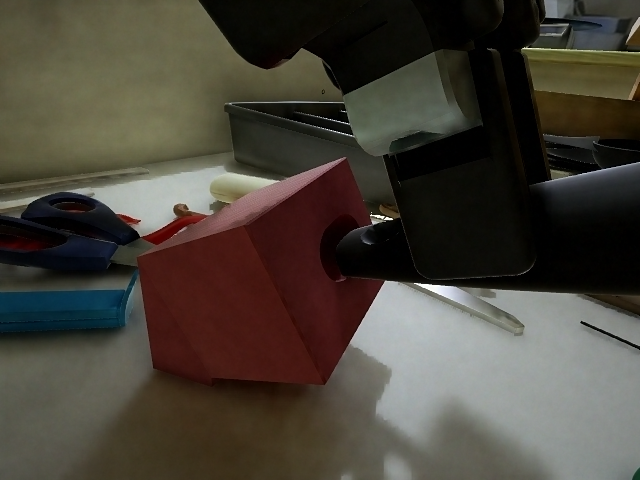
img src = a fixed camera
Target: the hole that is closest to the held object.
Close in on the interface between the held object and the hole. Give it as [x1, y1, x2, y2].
[250, 70, 640, 460]
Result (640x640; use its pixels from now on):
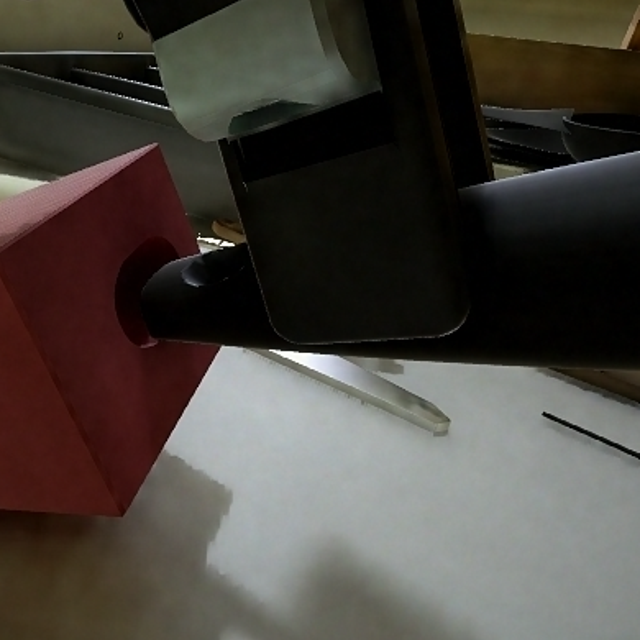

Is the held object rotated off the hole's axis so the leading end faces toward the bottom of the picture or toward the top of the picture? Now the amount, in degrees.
up, 5°

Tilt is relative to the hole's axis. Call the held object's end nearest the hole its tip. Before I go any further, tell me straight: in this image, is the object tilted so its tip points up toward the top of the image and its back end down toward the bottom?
Yes

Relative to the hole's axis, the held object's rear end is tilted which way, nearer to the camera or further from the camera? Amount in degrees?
nearer, 5°

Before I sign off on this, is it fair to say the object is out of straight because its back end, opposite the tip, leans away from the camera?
No

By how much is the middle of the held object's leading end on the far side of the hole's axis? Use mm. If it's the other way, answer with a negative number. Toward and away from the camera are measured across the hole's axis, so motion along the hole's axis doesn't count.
1.9

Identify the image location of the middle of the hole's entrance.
x=153, y=288

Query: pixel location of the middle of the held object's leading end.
x=163, y=297

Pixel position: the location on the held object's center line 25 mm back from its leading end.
x=299, y=286

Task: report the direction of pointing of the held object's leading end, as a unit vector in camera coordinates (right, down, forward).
[-0.77, 0.09, 0.64]

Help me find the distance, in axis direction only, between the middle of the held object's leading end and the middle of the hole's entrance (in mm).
0.5 mm

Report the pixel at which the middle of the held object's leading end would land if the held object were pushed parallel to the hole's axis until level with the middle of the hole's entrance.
x=160, y=298
